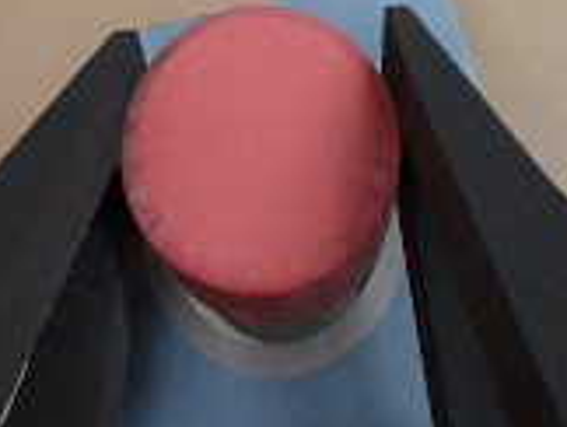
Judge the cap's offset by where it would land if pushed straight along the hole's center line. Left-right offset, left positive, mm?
-3.3 mm

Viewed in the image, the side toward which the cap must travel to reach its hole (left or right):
Left

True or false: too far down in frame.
False

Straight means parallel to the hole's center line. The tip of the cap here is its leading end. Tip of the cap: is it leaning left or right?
Left.

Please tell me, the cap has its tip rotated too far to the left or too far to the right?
Too far to the left.

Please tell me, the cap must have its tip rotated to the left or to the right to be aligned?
To the right.

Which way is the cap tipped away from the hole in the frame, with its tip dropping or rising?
dropping

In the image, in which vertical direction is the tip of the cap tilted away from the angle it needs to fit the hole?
Down

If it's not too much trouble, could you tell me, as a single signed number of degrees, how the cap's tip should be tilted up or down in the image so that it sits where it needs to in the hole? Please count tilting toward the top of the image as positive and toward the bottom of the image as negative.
+4.2°
